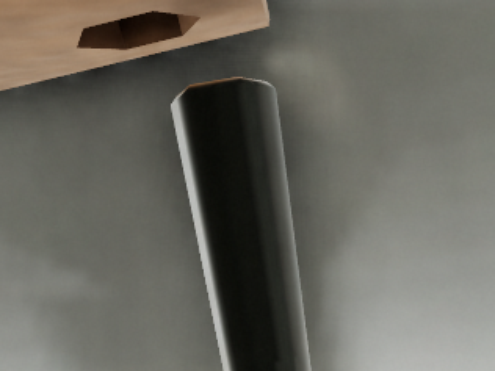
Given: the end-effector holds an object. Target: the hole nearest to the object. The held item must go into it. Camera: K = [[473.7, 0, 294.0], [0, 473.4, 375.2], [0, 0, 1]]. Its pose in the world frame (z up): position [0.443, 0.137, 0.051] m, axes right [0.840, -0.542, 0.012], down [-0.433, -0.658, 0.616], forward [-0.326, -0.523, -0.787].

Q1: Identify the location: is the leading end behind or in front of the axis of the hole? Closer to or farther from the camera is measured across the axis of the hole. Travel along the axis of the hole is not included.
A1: in front
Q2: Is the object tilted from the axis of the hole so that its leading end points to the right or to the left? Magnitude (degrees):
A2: 4° right
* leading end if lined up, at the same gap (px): [159, 107]
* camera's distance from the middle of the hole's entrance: 5.2 cm
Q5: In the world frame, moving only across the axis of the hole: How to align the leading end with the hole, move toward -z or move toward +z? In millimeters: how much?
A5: 3 mm -z
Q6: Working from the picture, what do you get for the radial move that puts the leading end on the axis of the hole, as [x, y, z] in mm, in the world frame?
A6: [-6.2, 1.8, -2.9]
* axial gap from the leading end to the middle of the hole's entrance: 6 mm
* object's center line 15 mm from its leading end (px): [250, 267]
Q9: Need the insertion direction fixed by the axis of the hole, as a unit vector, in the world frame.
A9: [0.36, 0.91, -0.20]
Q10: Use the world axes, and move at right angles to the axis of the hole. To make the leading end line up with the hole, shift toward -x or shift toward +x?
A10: -x
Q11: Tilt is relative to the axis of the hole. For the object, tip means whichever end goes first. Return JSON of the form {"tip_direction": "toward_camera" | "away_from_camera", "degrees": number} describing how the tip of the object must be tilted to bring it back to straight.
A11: {"tip_direction": "toward_camera", "degrees": 4}
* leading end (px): [221, 88]
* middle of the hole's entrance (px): [138, 32]
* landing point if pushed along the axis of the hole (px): [202, 5]
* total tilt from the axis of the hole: 6°
